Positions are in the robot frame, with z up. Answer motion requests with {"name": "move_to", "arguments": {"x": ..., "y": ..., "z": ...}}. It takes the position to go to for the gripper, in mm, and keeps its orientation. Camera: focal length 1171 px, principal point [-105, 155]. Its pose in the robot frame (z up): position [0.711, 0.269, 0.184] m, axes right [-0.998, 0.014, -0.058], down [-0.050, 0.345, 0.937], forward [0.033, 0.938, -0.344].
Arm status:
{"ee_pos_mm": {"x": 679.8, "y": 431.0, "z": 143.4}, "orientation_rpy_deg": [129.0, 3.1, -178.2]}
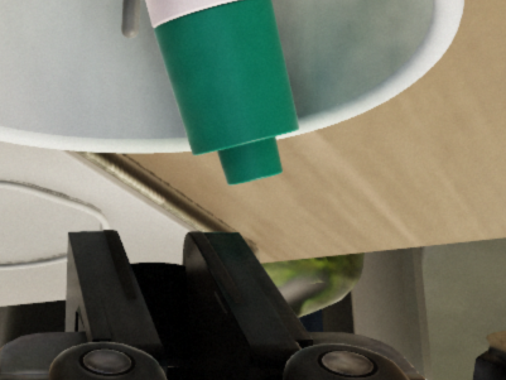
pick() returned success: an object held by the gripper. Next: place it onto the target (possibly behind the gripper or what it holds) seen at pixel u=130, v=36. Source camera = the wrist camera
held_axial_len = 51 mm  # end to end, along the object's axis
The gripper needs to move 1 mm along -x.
{"name": "move_to", "arguments": {"x": 678.8, "y": 431.0, "z": 143.4}}
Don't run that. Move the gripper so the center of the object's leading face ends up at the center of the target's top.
{"name": "move_to", "arguments": {"x": 682.3, "y": 427.1, "z": 108.4}}
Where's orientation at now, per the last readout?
[129.0, 3.1, -178.2]
